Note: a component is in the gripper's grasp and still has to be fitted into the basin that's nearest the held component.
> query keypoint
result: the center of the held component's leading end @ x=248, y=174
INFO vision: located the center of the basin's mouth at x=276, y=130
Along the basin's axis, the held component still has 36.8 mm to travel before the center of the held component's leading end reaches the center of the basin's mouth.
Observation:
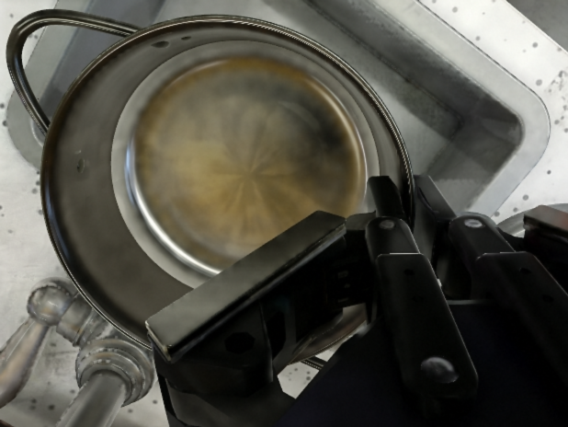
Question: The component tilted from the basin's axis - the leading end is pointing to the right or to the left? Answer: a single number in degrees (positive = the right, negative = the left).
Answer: 1
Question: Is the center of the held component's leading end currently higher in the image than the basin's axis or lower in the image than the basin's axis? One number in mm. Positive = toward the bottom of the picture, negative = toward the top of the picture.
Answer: 16.8
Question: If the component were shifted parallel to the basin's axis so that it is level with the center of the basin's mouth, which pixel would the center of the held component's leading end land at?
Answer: x=255, y=161
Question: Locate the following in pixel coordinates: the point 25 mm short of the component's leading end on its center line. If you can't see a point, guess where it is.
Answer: x=241, y=189
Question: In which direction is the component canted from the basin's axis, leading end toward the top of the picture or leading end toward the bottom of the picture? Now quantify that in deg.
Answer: up, 4 degrees
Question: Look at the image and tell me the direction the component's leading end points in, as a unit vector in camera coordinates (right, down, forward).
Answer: [0.03, -0.35, 0.94]
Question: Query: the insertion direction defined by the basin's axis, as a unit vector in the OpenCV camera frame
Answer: [0.01, -0.29, 0.96]
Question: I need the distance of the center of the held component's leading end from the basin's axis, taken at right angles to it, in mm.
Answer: 20.6 mm
